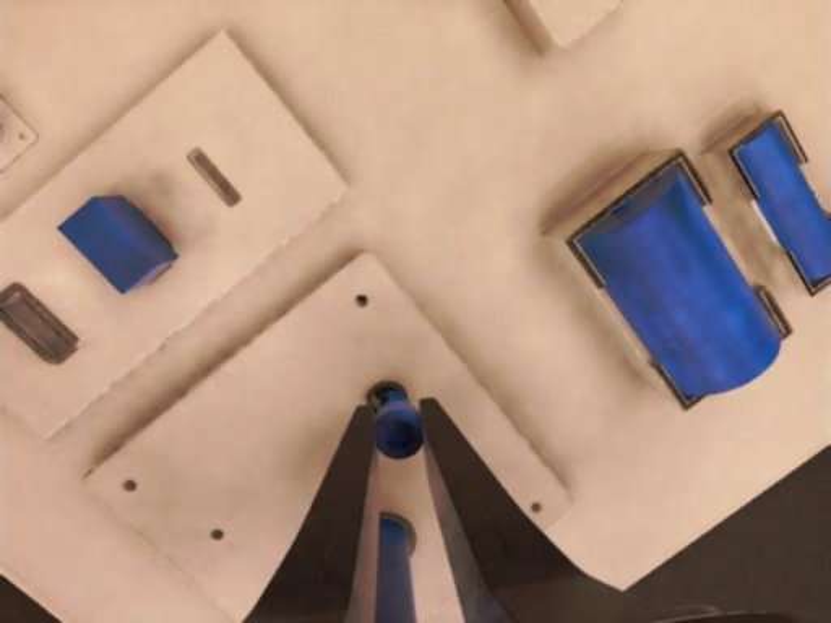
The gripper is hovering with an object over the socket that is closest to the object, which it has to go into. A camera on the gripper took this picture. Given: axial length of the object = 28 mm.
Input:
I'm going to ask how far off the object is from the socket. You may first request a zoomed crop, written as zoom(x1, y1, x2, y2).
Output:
zoom(320, 340, 490, 510)
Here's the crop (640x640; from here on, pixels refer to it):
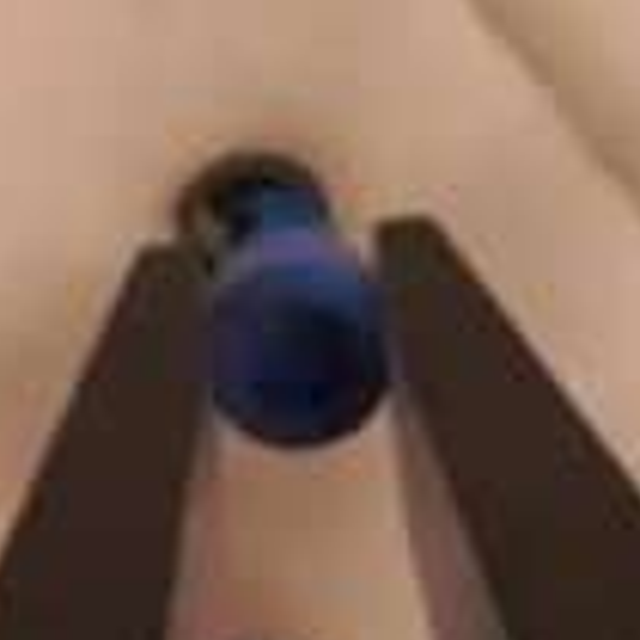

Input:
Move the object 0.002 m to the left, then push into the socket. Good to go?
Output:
No. Swing the object's back end 8 degrees away from the viewer, pivoting on its leading end. Then make that move, and guide it straight in.

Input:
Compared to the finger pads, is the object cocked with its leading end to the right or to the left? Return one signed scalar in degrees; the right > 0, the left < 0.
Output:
0

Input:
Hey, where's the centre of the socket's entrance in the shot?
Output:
(253, 224)

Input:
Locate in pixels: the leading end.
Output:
(283, 237)

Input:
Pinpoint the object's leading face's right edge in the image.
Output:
(335, 230)

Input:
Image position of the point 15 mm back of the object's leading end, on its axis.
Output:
(292, 294)

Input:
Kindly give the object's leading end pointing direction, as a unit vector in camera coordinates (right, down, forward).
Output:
[-0.08, -0.10, 0.99]

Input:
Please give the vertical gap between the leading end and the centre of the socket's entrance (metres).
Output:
0.003 m

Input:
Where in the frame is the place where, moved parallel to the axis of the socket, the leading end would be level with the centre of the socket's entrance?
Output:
(280, 220)

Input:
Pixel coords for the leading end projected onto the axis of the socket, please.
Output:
(254, 241)
